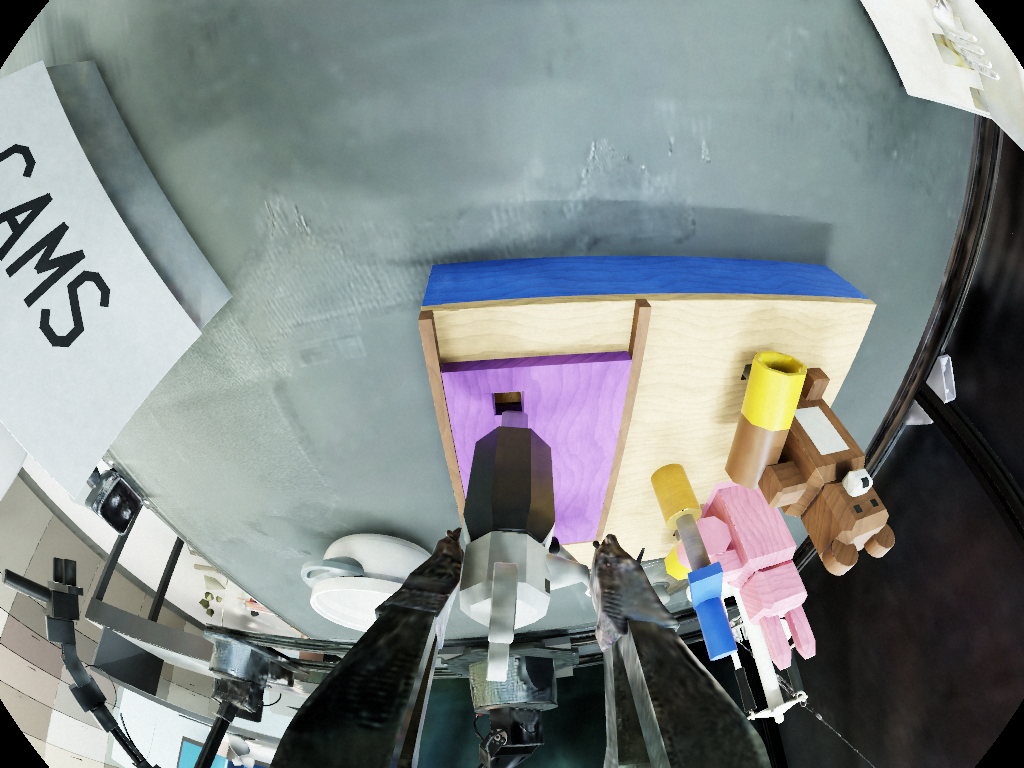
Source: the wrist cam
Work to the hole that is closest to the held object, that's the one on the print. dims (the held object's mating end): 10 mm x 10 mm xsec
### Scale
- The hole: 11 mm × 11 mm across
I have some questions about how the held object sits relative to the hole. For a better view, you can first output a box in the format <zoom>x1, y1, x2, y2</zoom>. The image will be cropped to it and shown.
<zoom>470, 370, 600, 500</zoom>
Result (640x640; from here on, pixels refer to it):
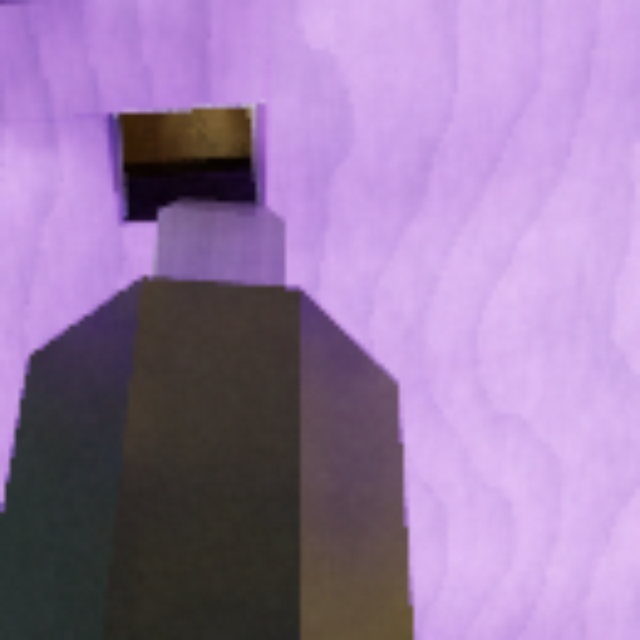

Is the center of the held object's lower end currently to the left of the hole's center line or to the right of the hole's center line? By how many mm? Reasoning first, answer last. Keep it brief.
Leading end at (219, 236), hole at (189, 168)
Gap along the axis ≈ 3.6 mm
Pushed straight in, it lands at (216, 206)
Its miss has a component of 23.1 px to the right
Scale that way ≈ 12.25 px/mm
Offset = 23.1 / 12.25 = 1.9 mm
=> right, 1.9 mm

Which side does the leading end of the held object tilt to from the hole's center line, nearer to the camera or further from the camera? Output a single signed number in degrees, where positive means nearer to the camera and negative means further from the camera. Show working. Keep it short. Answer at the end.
If it were straight, the held object would be seen about 44° from end-on
It's seen about 34° from end-on
Its back end leans 44 - 34 = 10° nearer to the camera, so its leading end points further from the camera
=> -10

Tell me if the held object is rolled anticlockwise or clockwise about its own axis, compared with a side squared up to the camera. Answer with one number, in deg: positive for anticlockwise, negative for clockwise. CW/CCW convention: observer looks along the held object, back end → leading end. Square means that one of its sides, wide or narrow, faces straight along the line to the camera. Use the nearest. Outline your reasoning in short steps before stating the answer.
Across its leading end, its midline runs from (169, 233) to (269, 240)
Square to the camera, that would run from (169, 234) to (269, 239)
So it's rolled about 1° clockwise
=> -1

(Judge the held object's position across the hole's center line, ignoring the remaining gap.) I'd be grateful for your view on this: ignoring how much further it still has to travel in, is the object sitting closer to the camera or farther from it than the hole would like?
farther

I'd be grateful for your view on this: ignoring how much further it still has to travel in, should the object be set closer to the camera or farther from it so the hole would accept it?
closer
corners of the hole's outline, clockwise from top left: (112, 118), (260, 108), (262, 216), (121, 226)
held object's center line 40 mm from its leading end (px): (200, 581)
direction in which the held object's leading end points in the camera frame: [0.04, -0.50, 0.87]
